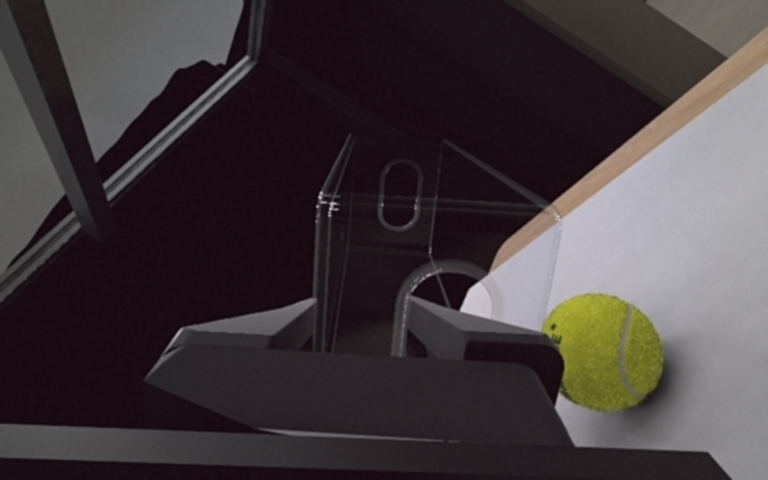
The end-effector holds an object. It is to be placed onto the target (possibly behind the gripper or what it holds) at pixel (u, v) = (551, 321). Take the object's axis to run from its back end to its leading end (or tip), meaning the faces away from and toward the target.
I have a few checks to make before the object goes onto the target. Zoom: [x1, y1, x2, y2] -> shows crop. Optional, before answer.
[290, 10, 760, 480]
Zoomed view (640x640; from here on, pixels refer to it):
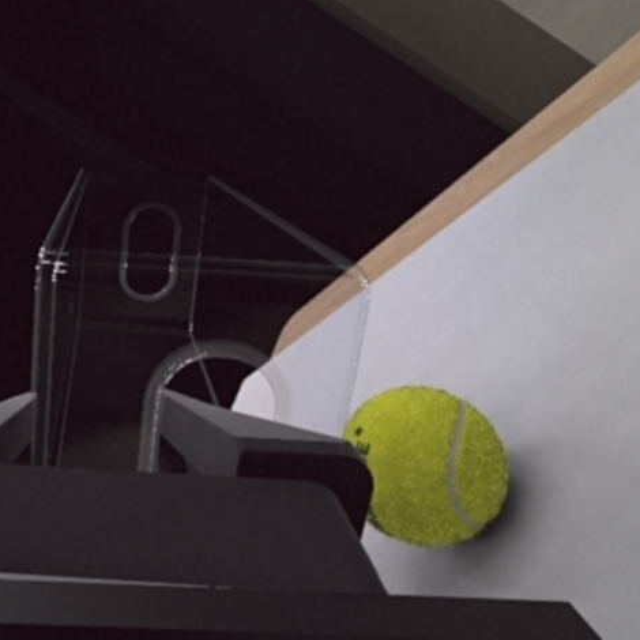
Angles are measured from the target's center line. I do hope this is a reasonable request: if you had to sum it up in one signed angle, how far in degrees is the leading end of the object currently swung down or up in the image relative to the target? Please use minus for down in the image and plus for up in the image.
+28°
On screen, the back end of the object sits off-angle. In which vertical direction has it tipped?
Down
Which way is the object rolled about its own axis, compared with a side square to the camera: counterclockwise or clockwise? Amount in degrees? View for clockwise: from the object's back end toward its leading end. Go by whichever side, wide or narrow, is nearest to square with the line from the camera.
16 deg clockwise
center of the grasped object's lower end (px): [238, 317]
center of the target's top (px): [356, 424]
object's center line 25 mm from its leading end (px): [179, 313]
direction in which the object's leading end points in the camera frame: [1.00, 0.07, 0.05]
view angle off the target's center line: 67 deg
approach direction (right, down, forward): [0.85, 0.53, 0.04]
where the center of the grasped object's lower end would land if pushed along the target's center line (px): [371, 401]
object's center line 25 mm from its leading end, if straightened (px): [188, 285]
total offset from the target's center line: 11 mm
